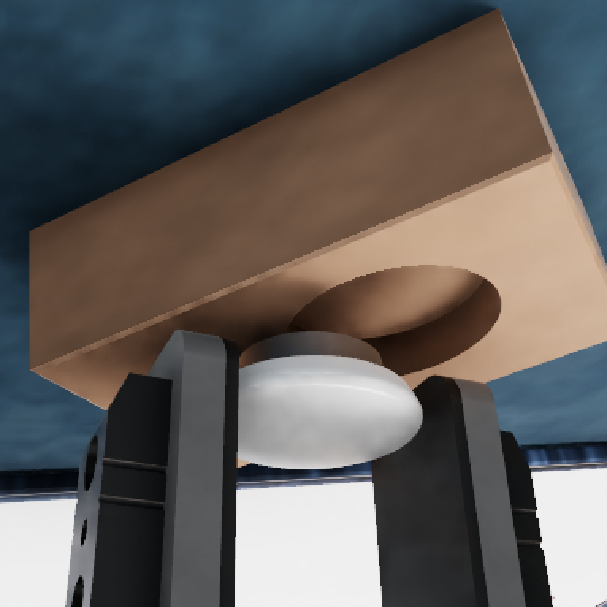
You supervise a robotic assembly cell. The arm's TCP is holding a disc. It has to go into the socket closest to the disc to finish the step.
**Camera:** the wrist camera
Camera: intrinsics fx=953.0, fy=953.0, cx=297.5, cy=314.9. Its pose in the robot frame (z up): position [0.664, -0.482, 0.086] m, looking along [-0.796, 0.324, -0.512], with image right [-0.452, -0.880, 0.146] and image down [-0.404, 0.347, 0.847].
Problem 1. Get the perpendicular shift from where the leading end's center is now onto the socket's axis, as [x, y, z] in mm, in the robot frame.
[-5.4, -10.8, 0.0]
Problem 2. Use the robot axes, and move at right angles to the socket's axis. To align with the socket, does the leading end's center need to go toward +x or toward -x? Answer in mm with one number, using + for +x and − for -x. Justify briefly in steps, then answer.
Move to the right ≈ 12.0 mm, along [-0.32, -0.95, 0.00]
Move further from the camera ≈ 1.6 mm, along [-0.95, 0.32, 0.00]
x: 12.0 × -0.32 + 1.6 × -0.95 = -5.4 mm
Final answer: -5.4
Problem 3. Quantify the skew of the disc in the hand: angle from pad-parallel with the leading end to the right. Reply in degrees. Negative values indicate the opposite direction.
+1
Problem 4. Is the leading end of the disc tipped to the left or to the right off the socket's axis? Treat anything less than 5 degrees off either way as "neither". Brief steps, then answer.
Leading end at [309, 366]
10 mm back along its center line: [311, 436]
If it were straight, that would be at [321, 434]
The difference has a component of 10.3 px to the left
At about 7.84 px/mm, that's 10.3 / 7.84 = 1.3 mm
Its tail end leans asin(1.3 / 10) = 7° that way, so its leading end points to the right
Final answer: Right
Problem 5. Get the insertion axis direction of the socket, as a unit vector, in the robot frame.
[0.00, 0.00, -1.00]
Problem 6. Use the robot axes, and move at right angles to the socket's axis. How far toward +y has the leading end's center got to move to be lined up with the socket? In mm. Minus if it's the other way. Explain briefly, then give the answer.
Move to the right ≈ 12.0 mm, along [-0.32, -0.95, 0.00]
Move further from the camera ≈ 1.6 mm, along [-0.95, 0.32, 0.00]
y: 12.0 × -0.95 + 1.6 × 0.32 = -10.9 mm
Final answer: -10.9
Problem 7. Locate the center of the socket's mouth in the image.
[393, 328]
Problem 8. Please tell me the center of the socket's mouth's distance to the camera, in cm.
13.0 cm
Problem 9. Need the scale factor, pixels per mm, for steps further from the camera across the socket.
3.6
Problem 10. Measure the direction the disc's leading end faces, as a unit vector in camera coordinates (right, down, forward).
[-0.02, -0.87, 0.50]
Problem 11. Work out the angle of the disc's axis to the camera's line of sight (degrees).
63 degrees
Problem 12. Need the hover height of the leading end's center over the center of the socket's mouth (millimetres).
4.1 mm
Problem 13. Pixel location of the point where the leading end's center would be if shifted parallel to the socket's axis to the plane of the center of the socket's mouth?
[305, 339]
